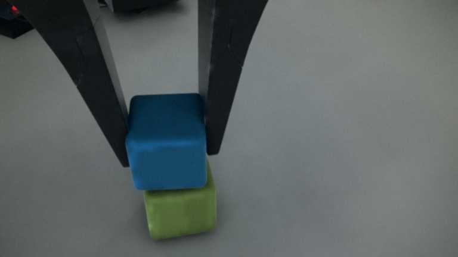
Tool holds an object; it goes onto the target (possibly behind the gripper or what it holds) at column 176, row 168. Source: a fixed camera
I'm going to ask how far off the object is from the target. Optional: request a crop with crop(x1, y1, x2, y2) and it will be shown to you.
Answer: crop(100, 90, 230, 220)
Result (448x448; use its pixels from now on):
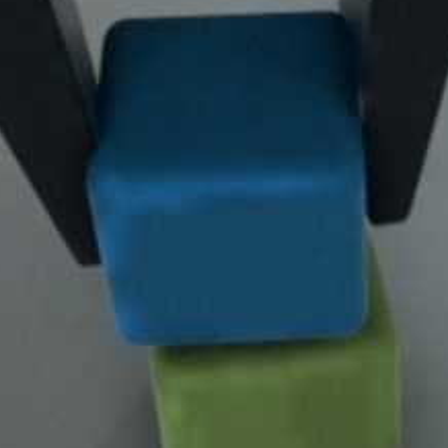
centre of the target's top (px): (261, 269)
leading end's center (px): (244, 259)
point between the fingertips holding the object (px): (262, 224)
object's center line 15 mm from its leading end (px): (234, 166)
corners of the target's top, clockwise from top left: (138, 212), (354, 182), (395, 331), (156, 369)
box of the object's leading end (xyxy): [120, 173, 365, 356]
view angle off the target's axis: 46 degrees
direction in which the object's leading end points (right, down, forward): [-0.02, 0.71, 0.70]
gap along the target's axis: 1.2 mm
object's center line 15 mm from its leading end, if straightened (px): (234, 157)
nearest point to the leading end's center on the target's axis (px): (261, 261)
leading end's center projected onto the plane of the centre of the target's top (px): (245, 267)
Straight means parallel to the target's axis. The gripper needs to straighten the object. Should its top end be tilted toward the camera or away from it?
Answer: away
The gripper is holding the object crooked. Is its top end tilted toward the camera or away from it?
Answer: toward
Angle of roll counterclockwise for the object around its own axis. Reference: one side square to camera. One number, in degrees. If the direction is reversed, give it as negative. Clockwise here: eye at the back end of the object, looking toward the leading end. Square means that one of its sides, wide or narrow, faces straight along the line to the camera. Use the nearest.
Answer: -5
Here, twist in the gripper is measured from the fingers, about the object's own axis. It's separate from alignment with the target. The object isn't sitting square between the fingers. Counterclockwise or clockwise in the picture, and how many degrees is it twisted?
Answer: Clockwise, 7°
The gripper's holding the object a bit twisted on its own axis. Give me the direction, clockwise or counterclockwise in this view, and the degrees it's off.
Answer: Clockwise, 7°
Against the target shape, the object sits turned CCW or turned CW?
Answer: CW
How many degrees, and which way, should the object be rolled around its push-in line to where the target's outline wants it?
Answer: 8° counterclockwise.
